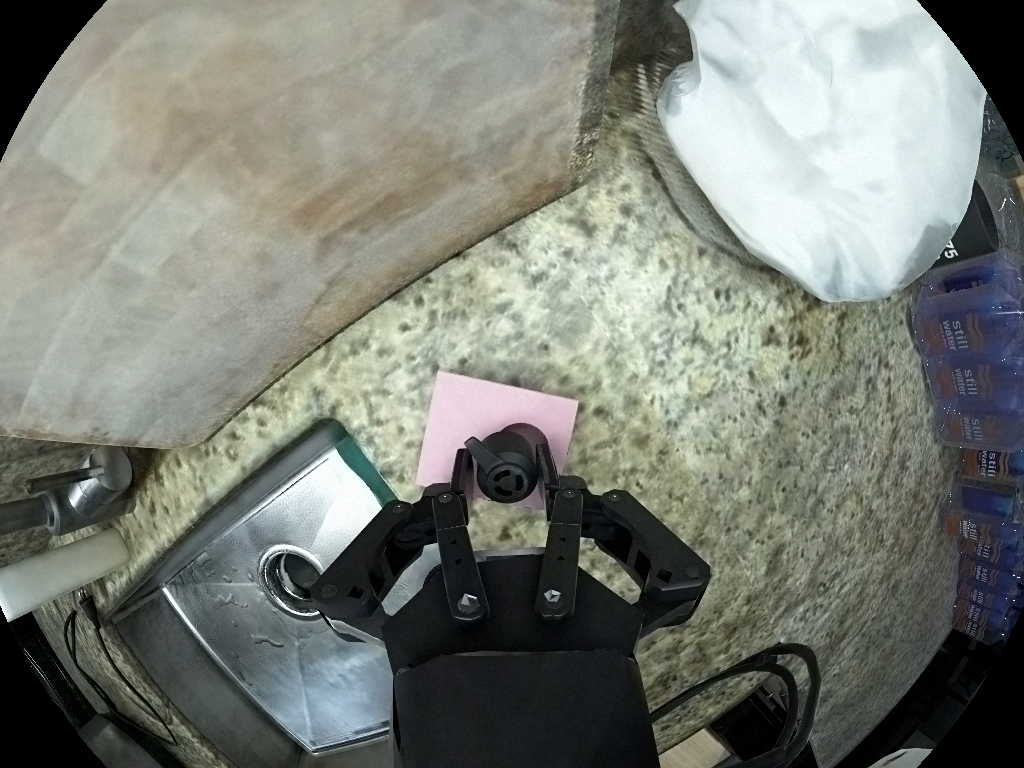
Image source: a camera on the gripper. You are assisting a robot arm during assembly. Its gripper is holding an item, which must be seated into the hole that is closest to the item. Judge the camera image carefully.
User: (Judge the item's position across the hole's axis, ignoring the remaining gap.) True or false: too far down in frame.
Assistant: True

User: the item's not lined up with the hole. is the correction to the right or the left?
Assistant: to the right

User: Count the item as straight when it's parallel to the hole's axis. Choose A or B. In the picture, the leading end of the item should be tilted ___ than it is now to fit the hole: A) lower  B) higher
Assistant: A

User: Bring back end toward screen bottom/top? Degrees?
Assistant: Toward screen top, 15°
